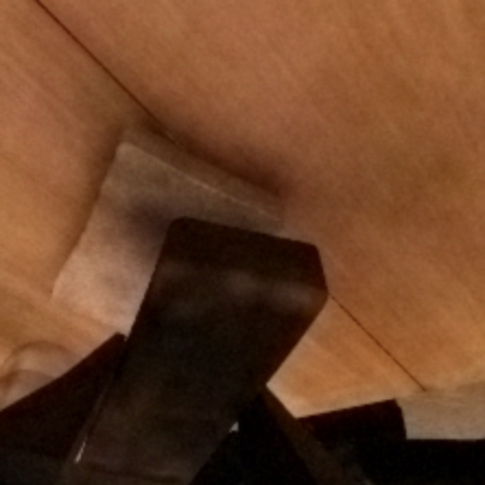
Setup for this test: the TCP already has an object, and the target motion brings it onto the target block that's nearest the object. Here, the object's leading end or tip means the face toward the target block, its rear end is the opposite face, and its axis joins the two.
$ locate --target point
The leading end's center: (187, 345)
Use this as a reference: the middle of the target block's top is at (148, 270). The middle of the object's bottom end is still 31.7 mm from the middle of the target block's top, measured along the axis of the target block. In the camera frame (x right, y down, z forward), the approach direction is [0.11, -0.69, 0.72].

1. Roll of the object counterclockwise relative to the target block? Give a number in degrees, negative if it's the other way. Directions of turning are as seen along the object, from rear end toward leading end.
8
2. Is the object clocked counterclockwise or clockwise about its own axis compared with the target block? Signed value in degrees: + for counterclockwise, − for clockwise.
8
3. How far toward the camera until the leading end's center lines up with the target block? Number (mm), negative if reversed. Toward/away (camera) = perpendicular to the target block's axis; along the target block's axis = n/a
2.8
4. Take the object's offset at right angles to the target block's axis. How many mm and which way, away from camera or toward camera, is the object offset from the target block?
2.8 mm away from the camera.
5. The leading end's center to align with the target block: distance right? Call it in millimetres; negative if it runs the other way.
-23.1
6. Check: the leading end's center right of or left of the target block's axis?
right
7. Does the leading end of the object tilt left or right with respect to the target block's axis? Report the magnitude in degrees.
left, 1°
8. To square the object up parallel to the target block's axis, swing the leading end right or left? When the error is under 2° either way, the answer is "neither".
neither
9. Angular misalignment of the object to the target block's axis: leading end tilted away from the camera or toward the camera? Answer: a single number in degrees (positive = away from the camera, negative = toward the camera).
11
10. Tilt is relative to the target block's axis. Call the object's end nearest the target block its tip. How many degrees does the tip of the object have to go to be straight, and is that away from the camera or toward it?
11°, toward the camera
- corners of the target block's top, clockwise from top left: (118, 144), (287, 227), (167, 348), (45, 302)
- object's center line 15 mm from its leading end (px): (183, 376)
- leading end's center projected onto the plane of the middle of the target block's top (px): (197, 284)
